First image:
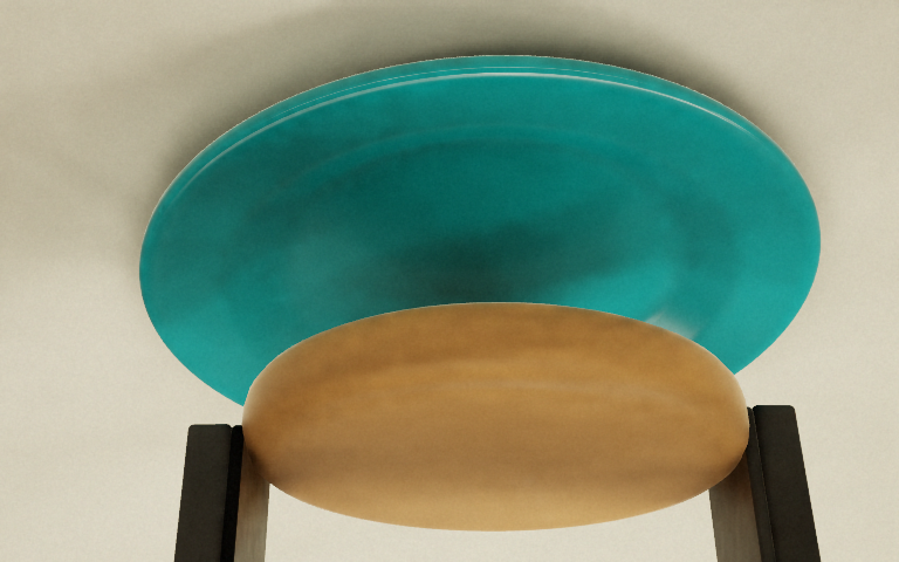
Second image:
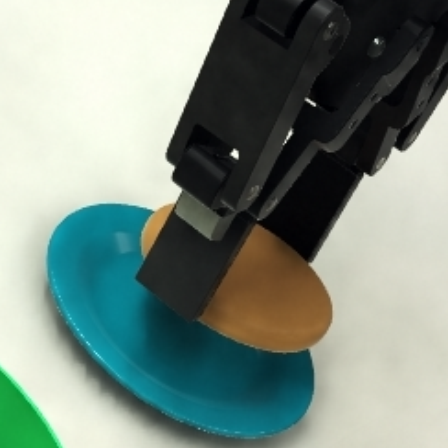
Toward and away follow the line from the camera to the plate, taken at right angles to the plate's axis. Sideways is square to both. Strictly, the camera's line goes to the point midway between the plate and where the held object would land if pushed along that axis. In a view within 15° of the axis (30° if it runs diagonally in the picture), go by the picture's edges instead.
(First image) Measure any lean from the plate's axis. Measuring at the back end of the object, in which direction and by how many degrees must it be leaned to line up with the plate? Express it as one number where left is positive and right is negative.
-3°
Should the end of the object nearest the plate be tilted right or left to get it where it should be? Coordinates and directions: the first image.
left
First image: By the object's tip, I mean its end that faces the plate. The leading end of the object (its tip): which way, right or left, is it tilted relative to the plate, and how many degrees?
Right, 3°
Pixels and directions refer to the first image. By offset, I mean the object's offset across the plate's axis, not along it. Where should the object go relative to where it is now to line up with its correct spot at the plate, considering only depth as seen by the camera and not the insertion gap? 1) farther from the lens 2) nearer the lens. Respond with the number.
1
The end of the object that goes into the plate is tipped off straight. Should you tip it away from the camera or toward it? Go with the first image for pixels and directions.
away
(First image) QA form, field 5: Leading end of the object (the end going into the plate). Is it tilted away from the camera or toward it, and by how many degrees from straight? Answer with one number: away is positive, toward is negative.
-6°
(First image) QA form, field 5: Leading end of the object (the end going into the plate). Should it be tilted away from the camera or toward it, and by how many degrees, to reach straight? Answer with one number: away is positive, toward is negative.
6°
